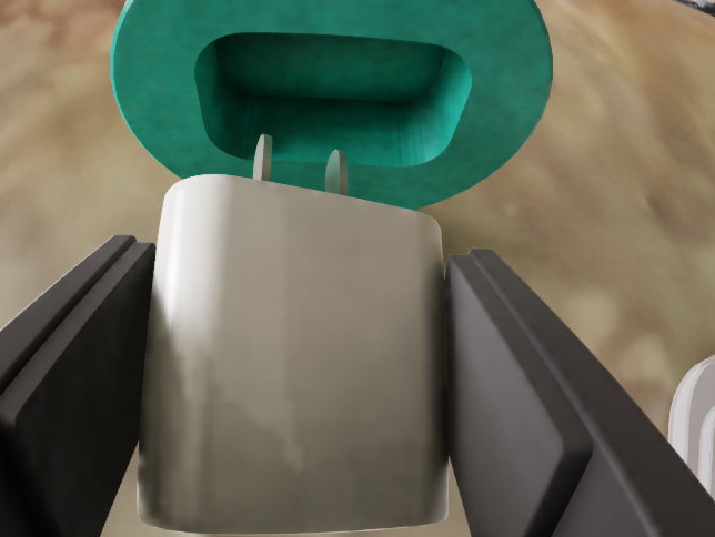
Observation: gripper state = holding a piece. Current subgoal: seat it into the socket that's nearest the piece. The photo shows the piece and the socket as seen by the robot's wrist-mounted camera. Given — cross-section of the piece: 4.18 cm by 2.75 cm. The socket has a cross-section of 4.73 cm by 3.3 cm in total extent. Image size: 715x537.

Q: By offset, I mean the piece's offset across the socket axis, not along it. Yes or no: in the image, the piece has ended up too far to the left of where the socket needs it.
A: Yes
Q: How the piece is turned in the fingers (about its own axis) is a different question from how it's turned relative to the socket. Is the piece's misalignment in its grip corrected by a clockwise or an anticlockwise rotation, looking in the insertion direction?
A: Anticlockwise
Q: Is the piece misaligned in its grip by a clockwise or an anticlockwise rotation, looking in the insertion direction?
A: Clockwise
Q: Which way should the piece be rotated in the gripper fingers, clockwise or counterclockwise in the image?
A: Counterclockwise
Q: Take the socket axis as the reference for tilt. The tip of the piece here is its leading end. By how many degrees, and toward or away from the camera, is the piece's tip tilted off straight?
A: 6.5 degrees, toward the camera.
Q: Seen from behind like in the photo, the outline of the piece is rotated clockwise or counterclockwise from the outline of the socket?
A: clockwise
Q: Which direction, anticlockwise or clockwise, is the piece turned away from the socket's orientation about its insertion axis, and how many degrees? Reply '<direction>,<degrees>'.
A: clockwise,17.8
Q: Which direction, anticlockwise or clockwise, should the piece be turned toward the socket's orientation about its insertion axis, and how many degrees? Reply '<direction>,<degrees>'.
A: anticlockwise,17.8
